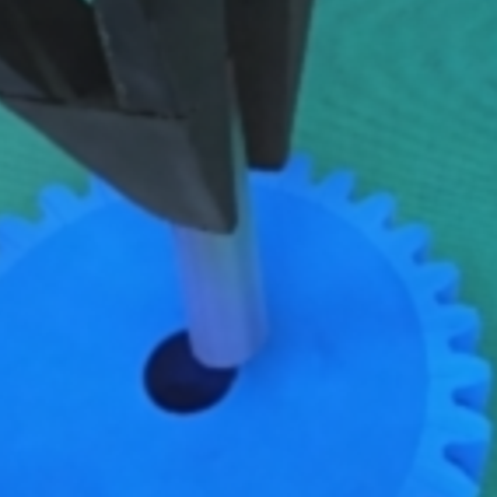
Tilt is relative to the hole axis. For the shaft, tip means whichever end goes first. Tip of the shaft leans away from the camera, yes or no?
No

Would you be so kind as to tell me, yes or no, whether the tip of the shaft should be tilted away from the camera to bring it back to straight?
Yes

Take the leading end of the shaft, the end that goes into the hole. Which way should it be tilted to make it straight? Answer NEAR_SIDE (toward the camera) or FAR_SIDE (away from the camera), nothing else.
FAR_SIDE

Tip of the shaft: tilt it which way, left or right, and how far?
5.6° to the left

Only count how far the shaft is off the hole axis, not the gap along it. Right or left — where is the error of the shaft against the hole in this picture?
Right

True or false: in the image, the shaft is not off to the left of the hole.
True

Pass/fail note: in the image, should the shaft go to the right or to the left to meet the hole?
To the left
